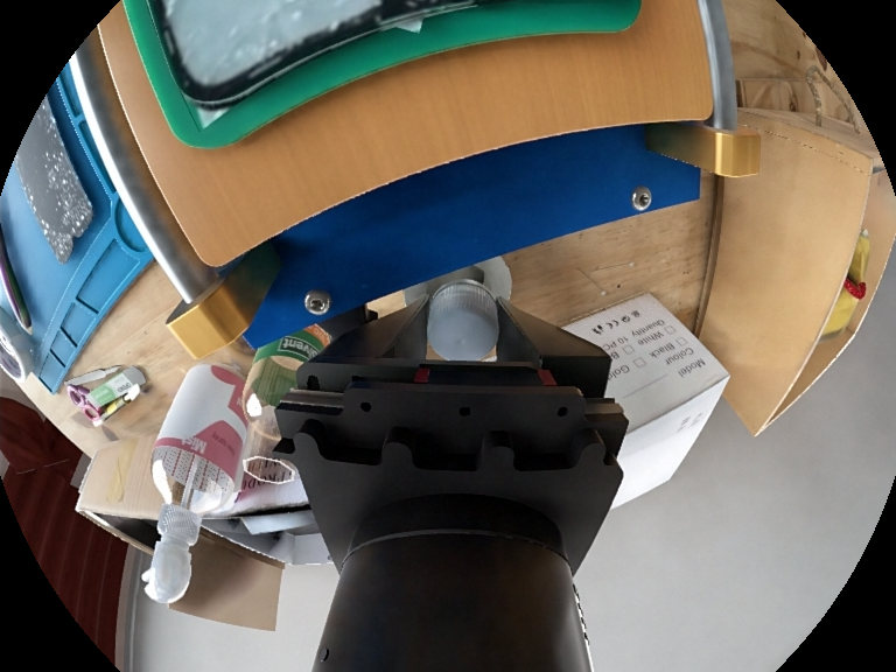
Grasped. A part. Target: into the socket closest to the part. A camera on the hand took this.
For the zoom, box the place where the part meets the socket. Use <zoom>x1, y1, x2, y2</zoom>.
<zoom>390, 240, 520, 370</zoom>
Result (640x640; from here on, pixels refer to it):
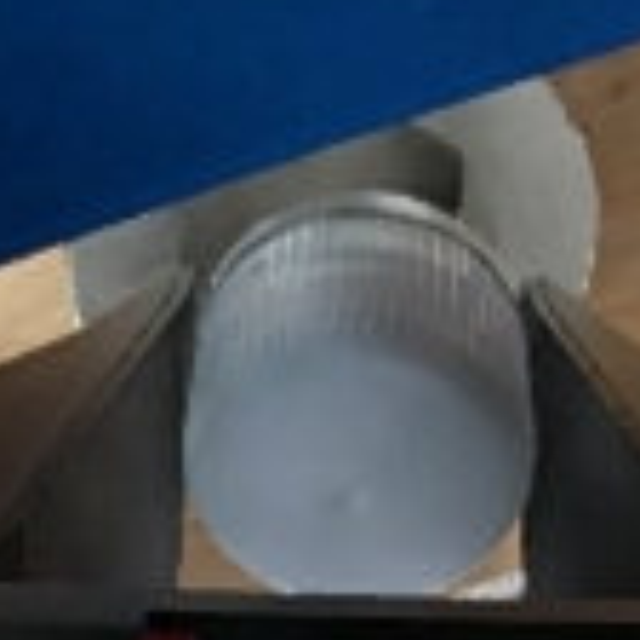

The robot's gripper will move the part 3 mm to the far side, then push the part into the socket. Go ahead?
Not yet. That move goes the wrong way. Swing the part's back end 11.8° right and 5.0° to the far side, pivoting on its leading end. Move the part 3 mm to the near side. Then slide it straight in.

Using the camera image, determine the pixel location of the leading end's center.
(362, 334)

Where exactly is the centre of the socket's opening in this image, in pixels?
(341, 265)

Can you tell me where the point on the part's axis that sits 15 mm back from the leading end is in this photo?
(360, 423)

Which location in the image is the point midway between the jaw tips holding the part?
(358, 408)

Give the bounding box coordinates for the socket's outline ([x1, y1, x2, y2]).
[177, 115, 498, 399]

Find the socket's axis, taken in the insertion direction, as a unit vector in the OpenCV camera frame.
[-0.17, -0.61, 0.77]

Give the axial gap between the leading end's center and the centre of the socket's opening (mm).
9

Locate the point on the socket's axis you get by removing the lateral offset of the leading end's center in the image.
(358, 309)

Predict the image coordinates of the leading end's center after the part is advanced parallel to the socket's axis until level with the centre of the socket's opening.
(345, 288)
